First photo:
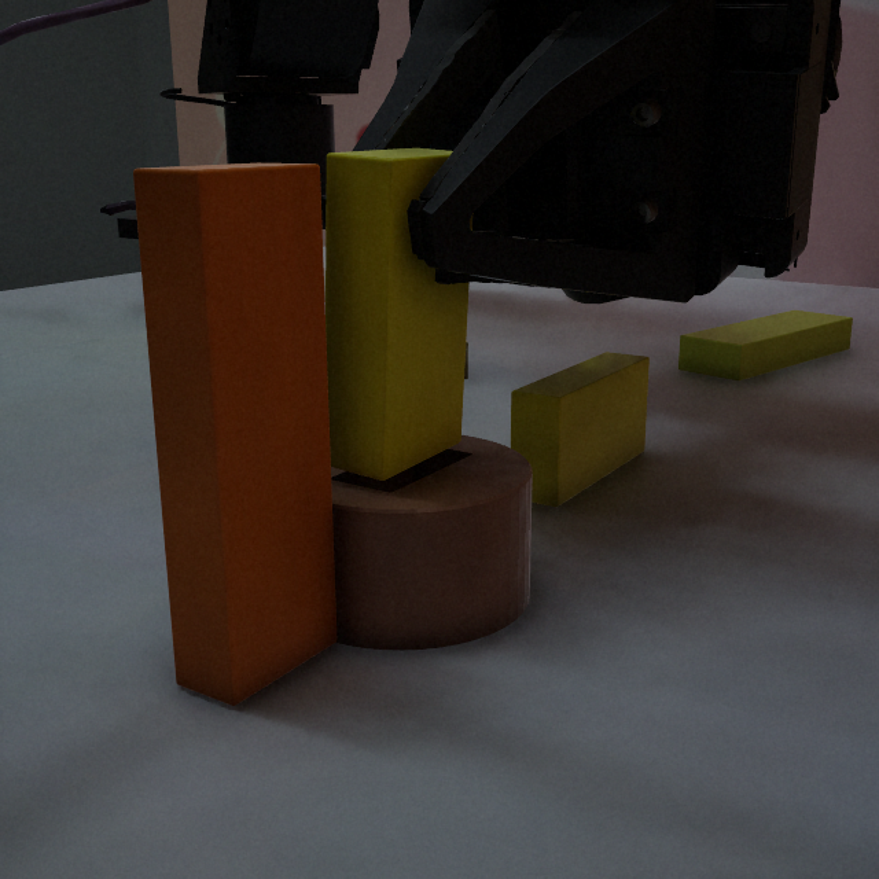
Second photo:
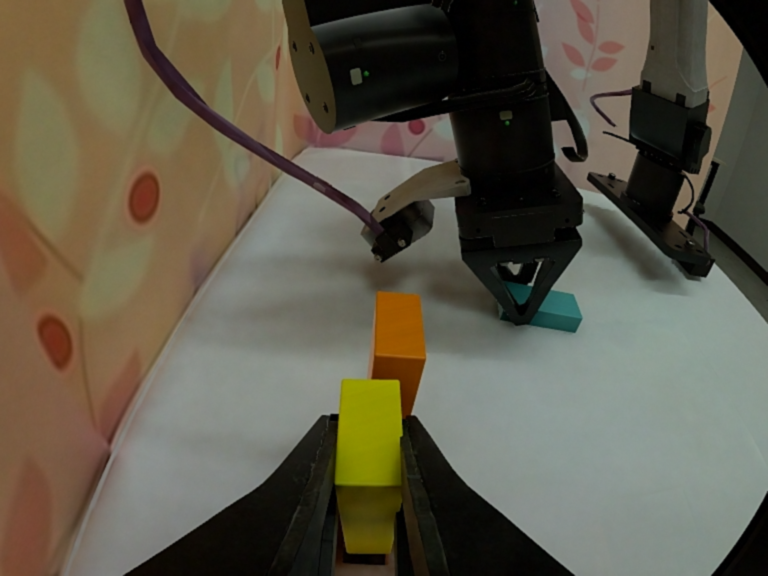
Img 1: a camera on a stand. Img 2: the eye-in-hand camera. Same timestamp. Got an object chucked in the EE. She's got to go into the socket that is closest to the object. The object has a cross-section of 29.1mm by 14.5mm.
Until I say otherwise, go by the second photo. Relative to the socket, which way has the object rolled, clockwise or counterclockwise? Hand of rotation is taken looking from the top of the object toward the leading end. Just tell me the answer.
Counterclockwise

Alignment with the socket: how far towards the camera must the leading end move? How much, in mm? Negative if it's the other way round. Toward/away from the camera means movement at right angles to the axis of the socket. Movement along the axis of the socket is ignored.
2.6

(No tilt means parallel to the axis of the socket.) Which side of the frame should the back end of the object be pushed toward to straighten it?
Right
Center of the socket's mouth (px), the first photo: (403, 465)
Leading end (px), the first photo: (395, 453)
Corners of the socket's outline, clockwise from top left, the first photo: (327, 478), (414, 442), (474, 453), (391, 492)
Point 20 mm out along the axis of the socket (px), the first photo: (402, 370)
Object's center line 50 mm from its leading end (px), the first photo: (402, 203)
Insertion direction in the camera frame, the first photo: [0.00, 0.96, 0.28]
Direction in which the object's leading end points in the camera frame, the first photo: [-0.04, 0.94, 0.32]
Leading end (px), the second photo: (368, 515)
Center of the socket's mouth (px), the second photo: (367, 524)
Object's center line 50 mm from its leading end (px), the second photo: (369, 447)
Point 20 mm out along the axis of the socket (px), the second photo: (371, 506)
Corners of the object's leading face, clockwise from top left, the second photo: (349, 479), (388, 479), (390, 554), (346, 553)
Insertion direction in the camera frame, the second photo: [-0.10, 0.79, 0.60]
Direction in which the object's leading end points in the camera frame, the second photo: [-0.04, 0.81, 0.59]
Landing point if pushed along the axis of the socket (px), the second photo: (368, 518)
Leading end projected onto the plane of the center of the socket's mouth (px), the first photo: (395, 468)

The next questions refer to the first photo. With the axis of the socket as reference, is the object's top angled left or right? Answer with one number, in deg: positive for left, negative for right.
-3

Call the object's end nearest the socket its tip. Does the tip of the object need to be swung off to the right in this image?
Yes.
